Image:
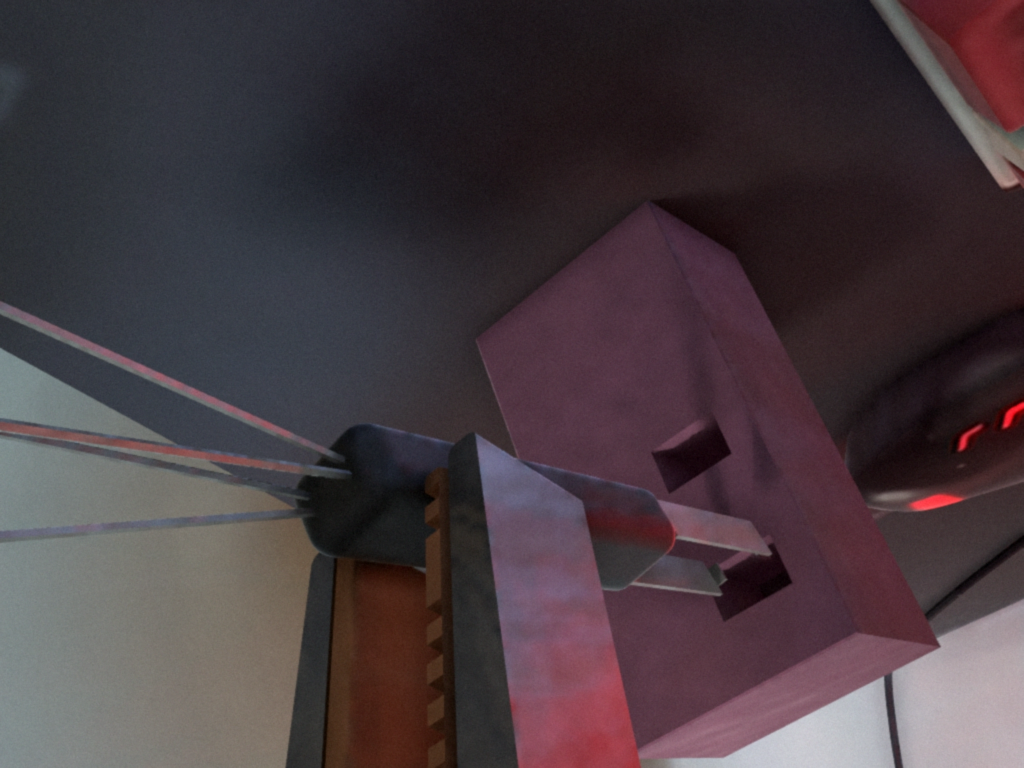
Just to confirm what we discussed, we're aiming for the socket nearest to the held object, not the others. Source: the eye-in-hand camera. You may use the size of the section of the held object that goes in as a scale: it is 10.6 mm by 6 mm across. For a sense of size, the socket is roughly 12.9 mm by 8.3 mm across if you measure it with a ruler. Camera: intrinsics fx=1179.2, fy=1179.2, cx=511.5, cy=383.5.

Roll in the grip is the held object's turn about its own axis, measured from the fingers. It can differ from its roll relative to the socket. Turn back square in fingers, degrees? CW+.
+7°
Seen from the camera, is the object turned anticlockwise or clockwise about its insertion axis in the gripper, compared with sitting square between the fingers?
Anticlockwise
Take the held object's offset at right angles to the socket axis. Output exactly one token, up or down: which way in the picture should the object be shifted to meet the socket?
down
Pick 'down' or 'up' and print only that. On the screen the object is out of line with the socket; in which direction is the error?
up
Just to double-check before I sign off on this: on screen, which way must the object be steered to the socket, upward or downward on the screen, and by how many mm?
Downward, 2.5 mm
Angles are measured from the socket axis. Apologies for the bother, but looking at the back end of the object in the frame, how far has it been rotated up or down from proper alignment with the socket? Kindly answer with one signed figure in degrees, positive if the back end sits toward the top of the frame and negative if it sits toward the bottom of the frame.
-2°
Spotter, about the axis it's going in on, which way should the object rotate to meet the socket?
Clockwise
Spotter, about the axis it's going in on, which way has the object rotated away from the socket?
Counterclockwise
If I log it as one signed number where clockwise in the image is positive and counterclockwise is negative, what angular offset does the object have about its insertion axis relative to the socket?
-8°
